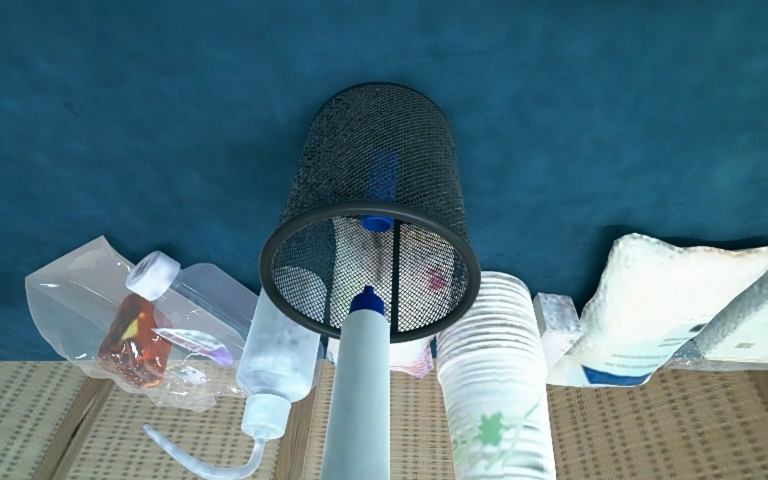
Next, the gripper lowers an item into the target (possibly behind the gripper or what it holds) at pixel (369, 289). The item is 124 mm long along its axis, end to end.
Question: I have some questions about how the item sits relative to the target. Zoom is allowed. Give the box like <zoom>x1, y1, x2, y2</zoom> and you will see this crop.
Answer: <zoom>200, 80, 590, 470</zoom>
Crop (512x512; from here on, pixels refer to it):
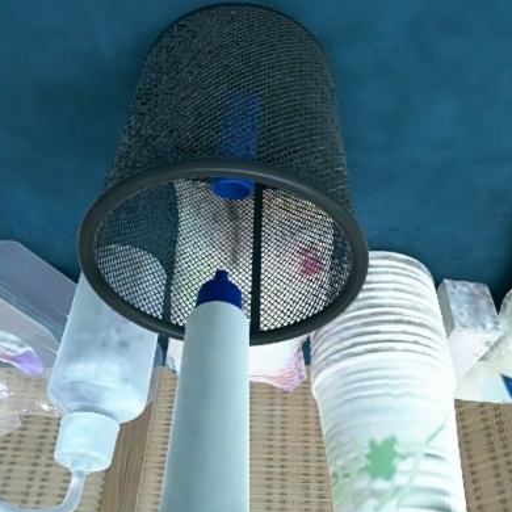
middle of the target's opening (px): [222, 274]
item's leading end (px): [221, 274]
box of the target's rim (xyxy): [88, 178, 354, 343]
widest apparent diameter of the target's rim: 267 px
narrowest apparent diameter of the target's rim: 163 px
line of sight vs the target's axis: 53°
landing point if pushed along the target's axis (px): [222, 265]
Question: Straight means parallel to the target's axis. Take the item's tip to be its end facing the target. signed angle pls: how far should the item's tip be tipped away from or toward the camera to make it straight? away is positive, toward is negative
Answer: -17°
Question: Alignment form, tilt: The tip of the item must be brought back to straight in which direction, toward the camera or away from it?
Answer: The tip must be brought back 17° toward the camera.
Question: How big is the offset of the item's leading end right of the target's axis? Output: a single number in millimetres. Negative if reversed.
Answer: -0.2
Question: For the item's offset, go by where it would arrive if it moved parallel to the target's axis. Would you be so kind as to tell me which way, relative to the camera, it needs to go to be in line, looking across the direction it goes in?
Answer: Away from the camera
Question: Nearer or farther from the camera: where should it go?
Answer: farther
